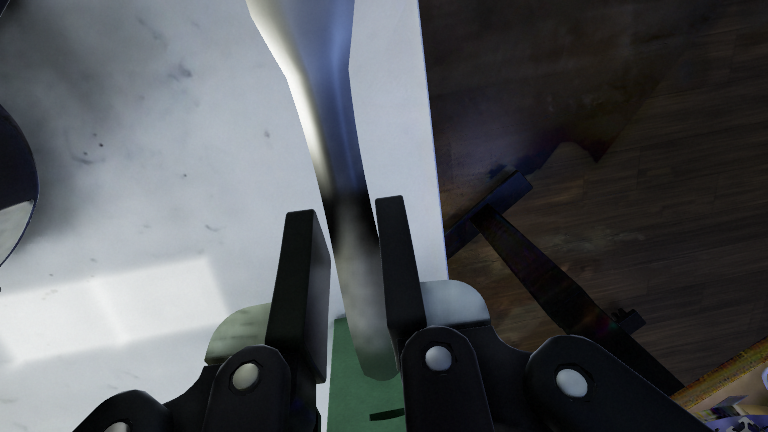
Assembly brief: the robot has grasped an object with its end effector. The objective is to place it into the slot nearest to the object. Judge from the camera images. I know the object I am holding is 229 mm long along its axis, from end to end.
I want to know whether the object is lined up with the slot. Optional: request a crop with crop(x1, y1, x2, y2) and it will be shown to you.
crop(260, 132, 560, 432)
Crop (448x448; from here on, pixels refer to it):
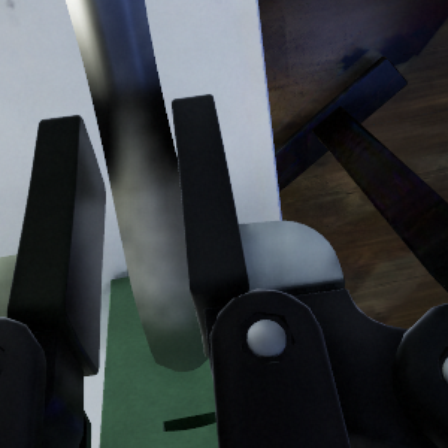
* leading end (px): (187, 367)
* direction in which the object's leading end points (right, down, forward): [0.12, 0.79, 0.60]
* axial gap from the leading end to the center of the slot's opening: 26 mm
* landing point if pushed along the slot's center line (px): (201, 434)
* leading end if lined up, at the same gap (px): (179, 355)

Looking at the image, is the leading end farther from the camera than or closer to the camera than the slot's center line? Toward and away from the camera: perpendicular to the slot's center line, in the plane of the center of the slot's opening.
closer

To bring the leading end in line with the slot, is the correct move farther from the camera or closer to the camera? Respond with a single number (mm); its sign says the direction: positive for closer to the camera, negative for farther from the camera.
-5

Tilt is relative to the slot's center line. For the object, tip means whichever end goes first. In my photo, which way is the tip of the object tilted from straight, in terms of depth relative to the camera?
Away from the camera

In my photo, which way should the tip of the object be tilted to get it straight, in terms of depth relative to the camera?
Toward the camera
